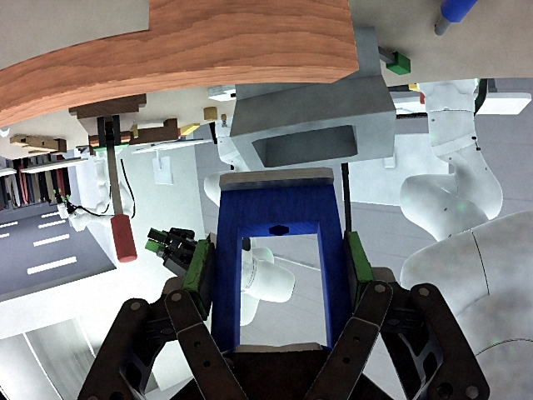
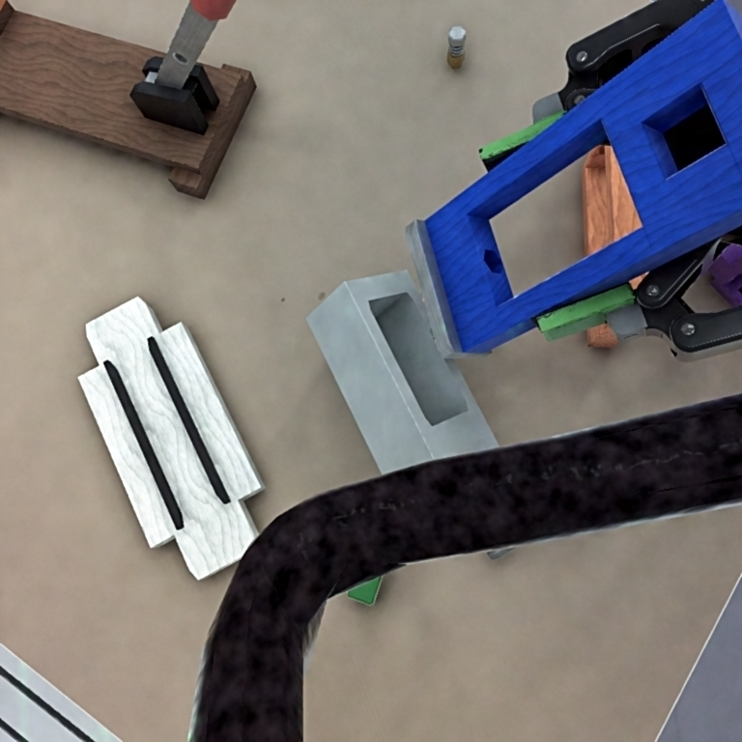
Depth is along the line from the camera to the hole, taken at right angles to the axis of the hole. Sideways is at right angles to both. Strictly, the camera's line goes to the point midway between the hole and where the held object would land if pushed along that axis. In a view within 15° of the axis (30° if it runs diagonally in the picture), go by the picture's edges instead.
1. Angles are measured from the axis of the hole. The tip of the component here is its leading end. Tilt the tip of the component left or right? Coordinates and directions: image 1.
Right
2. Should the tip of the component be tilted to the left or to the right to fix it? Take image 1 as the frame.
The tip should be tilted to the right.
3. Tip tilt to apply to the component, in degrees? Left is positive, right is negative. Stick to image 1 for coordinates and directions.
-3.8°
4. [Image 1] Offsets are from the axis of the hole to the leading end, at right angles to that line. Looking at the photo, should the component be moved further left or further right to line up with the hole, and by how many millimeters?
Further right, 19.6 mm
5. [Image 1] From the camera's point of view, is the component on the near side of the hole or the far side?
The far side.
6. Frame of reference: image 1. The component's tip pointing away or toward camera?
away
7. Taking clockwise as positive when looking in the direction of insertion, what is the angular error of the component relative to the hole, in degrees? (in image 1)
12.7°
